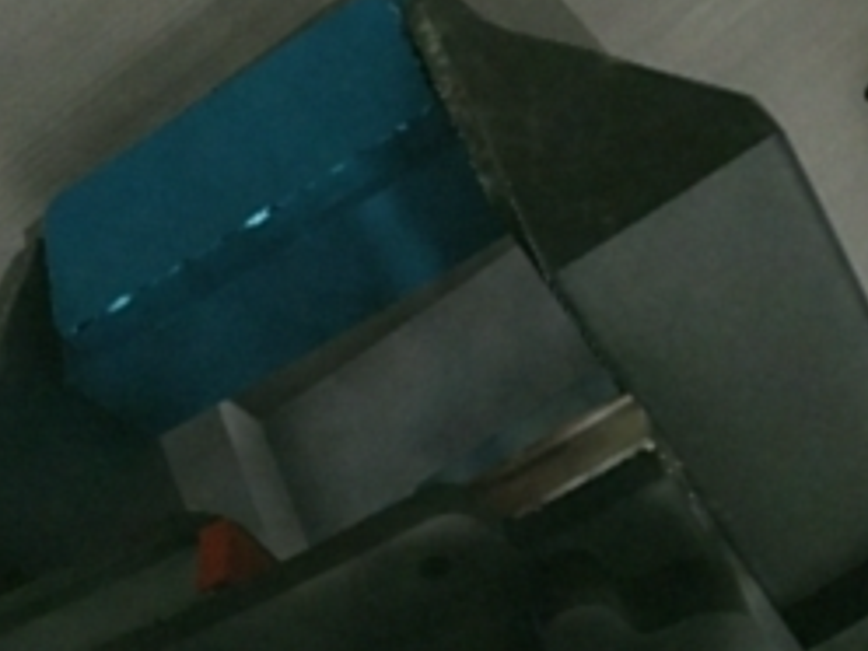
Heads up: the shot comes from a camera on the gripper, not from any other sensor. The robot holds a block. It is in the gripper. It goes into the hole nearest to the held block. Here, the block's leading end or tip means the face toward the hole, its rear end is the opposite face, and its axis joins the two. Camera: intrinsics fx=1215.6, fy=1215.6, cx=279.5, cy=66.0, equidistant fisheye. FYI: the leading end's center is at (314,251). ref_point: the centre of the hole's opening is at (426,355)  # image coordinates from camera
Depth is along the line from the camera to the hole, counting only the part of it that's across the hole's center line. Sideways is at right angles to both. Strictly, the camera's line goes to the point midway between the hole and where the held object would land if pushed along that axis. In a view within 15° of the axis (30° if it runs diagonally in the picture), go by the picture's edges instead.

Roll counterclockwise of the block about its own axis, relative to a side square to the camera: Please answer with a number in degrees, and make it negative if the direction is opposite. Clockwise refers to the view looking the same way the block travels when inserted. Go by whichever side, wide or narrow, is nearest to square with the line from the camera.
-20.7
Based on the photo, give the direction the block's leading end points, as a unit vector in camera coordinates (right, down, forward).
[0.54, 0.60, 0.60]
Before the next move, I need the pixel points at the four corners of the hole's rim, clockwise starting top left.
(212,389), (558,147), (677,307), (280,569)
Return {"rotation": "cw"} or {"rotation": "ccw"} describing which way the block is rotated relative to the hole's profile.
{"rotation": "cw"}
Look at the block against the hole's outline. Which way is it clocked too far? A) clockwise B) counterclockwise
A
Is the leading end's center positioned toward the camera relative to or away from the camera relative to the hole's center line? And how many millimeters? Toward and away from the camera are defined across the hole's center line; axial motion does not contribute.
Away, 13.2 mm
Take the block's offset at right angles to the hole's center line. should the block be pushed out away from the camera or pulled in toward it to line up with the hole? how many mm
pulled in toward the camera, 13.2 mm
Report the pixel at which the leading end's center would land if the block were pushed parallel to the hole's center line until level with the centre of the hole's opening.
(375,309)
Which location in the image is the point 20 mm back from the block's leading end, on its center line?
(235,176)
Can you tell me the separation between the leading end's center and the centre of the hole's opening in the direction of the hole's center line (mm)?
19.0 mm
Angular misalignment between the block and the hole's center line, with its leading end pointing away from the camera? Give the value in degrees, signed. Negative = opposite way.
-2.9
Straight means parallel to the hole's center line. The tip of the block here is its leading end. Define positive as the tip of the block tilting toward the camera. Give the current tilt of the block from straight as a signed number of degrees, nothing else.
2.9
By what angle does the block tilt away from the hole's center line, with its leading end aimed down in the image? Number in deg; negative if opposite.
0.3
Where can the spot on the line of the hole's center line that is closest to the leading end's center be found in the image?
(366,299)
